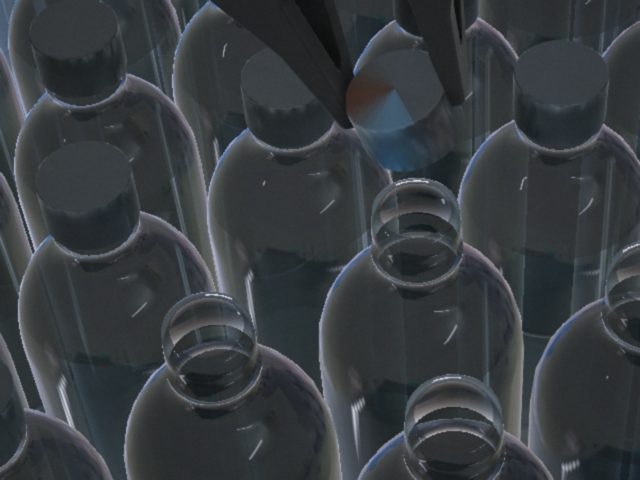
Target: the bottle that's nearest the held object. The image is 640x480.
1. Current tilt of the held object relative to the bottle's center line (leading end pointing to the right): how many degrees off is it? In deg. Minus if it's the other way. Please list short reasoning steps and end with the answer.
Leading end at (414, 129)
10 mm back along its center line: (402, 105)
If it were straight, that would be at (413, 102)
The difference has a component of 10.2 px to the left
At about 3.83 px/mm, that's 10.2 / 3.83 = 2.7 mm
Its upper end leans asin(2.7 / 10) = 16° that way, so its leading end points to the right
=> 16

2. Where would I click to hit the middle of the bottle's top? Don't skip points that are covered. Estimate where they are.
(415, 210)

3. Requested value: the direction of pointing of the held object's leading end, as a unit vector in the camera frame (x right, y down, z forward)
[0.33, 0.57, 0.75]

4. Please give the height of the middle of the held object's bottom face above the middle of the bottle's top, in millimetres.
29.9

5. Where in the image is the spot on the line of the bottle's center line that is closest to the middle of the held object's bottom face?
(412, 136)

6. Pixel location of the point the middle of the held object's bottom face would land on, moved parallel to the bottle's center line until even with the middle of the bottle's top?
(416, 203)
